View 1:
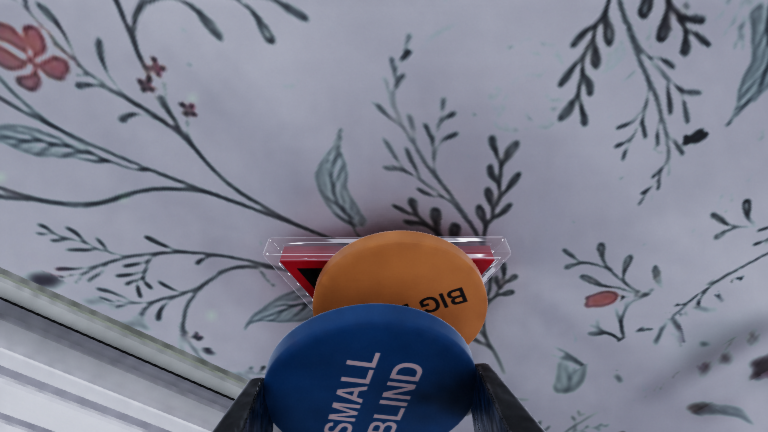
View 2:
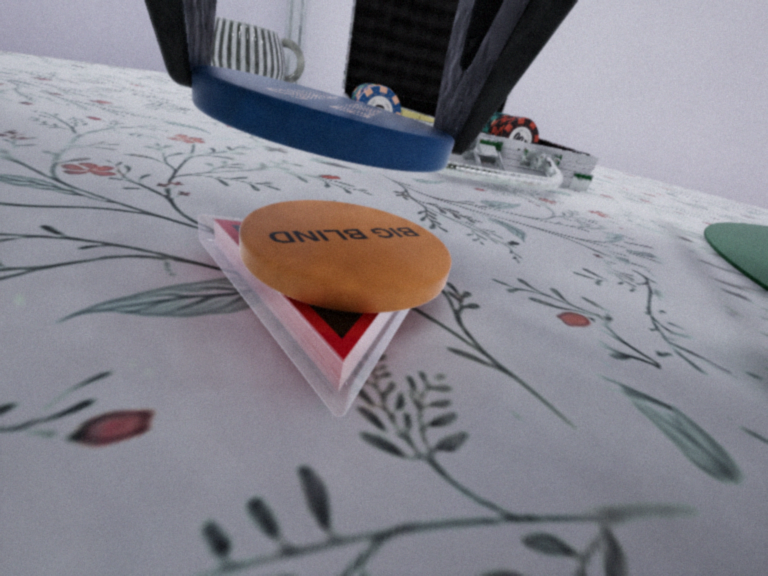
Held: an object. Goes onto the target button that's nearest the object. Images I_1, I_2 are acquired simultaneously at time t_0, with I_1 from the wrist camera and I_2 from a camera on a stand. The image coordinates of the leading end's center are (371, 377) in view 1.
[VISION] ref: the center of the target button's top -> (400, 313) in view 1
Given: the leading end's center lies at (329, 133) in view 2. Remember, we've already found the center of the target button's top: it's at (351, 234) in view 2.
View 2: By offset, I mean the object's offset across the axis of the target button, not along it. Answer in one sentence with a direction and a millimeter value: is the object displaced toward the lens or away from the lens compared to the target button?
It is displaced 0.9 mm toward the lens.

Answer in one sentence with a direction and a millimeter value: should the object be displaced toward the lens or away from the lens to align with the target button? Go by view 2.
It should be displaced 0.9 mm away from the lens.

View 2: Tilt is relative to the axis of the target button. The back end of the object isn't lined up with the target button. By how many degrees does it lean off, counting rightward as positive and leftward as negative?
+4°

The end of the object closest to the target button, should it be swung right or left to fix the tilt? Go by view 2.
It should be swung right.
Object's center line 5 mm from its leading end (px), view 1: (372, 396)
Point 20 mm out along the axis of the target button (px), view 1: (402, 373)
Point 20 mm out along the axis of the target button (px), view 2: (365, 145)
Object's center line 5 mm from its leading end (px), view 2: (334, 106)
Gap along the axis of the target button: 21.1 mm
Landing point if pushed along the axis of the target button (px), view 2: (318, 230)
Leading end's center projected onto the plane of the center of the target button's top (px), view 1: (372, 314)

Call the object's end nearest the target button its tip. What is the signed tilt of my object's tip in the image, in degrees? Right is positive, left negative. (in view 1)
-4°

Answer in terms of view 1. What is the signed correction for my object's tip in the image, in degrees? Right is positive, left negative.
4°

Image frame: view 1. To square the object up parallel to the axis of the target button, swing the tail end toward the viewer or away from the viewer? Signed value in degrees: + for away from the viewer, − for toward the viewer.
0

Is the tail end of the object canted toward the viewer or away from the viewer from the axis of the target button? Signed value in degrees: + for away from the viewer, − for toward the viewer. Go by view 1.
0
